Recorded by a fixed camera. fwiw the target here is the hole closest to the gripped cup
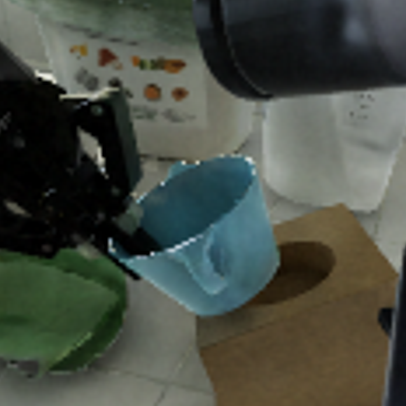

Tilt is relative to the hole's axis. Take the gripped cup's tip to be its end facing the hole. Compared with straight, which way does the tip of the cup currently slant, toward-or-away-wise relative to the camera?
Away from the camera
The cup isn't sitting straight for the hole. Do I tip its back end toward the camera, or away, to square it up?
Away
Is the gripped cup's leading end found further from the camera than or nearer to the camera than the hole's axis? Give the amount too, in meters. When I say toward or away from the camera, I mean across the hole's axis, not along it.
Can't tell exactly from this view: somewhere between 0.012 m nearer and 0.009 m further. A closer look or another angle would help.
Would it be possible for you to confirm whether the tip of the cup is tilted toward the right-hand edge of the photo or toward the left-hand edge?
It is tilted toward the right-hand edge.
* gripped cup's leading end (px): (234,278)
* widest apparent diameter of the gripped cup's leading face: 105 px
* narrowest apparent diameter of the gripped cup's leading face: 53 px
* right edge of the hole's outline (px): (334,251)
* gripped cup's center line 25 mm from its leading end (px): (214,250)
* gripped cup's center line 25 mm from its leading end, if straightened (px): (222,245)
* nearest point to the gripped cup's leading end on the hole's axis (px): (274,259)
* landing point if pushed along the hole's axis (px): (238,290)
